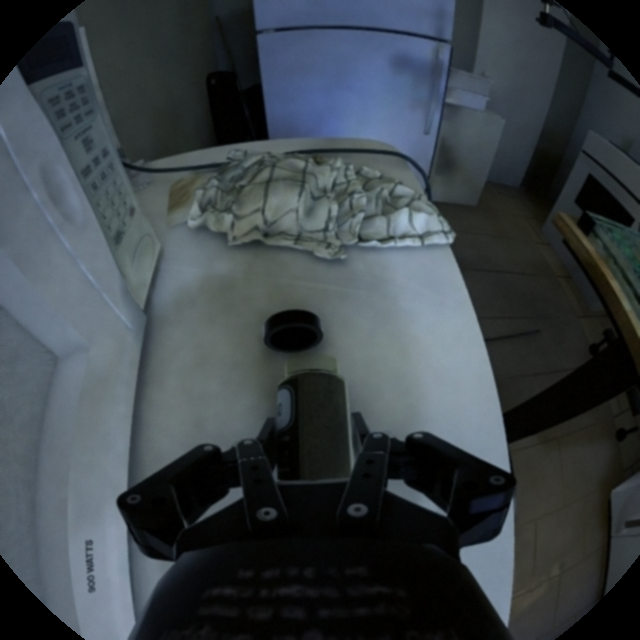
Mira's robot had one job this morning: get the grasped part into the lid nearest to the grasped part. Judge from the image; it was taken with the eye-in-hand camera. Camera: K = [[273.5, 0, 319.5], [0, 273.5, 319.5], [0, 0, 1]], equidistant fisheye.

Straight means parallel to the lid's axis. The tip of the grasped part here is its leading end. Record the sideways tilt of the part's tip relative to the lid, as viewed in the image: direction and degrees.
Right, 6°

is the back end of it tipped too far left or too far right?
left

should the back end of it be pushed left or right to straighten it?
right

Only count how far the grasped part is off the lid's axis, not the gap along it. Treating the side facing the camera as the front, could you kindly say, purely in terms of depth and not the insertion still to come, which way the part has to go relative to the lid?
Toward the back

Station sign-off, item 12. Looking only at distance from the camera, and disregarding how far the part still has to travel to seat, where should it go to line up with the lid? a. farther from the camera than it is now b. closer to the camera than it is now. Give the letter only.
a

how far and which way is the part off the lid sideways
10 mm right

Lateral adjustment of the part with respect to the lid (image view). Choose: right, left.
Left
